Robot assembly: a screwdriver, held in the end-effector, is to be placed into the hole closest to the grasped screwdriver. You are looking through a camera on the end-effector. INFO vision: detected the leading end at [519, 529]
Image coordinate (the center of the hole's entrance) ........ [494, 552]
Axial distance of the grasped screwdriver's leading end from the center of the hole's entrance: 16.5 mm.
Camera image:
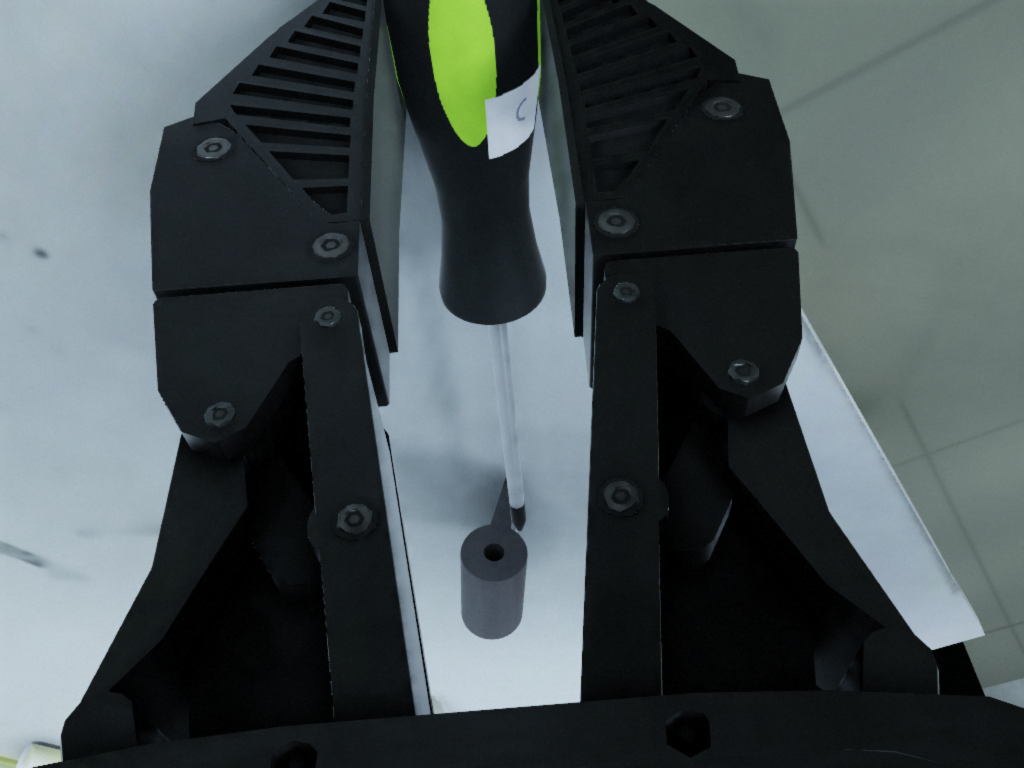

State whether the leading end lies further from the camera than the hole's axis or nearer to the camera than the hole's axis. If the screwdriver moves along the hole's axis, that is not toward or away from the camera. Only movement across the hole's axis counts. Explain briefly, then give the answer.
Leading end at [519, 529], hole at [494, 552]
Gap along the axis ≈ 16.5 mm
Pushed straight in, it lands at [517, 557]
Its miss has a component of 4.3 px nearer to the camera
Scale that way ≈ 2.7 px/mm
Offset = 4.3 / 2.7 = 1.6 mm
So: nearer
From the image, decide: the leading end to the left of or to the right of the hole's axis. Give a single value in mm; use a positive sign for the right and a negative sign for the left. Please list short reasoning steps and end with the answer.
Leading end at [519, 529], hole at [494, 552]
Gap along the axis ≈ 16.5 mm
Pushed straight in, it lands at [517, 557]
Its miss has a component of 23.9 px to the right
Scale that way ≈ 3.12 px/mm
Offset = 23.9 / 3.12 = 7.7 mm
So: 7.7
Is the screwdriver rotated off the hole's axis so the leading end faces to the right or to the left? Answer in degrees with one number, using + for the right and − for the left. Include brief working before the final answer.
Leading end at [519, 529]
50 mm back along its center line: [509, 428]
If it were straight, that would be at [527, 425]
The difference has a component of 18.3 px to the left
At about 3.77 px/mm, that's 18.3 / 3.77 = 4.9 mm
Its tail end leans asin(4.9 / 50) = 6° that way, so its leading end points to the right
So: 6
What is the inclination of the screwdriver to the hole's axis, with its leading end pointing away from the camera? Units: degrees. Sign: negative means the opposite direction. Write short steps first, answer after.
Leading end at [519, 529]
50 mm back along its center line: [509, 428]
If it were straight, that would be at [527, 425]
The difference has a component of 3.9 px nearer to the camera
At about 2.91 px/mm, that's 3.9 / 2.91 = 1.3 mm
Its tail end leans asin(1.3 / 50) = 1° that way, so its leading end points further from the camera
So: 1
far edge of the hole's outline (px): [494, 543]
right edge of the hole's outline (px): [504, 552]
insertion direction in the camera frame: [-0.03, 0.67, 0.74]
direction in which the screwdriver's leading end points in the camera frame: [0.06, 0.65, 0.75]
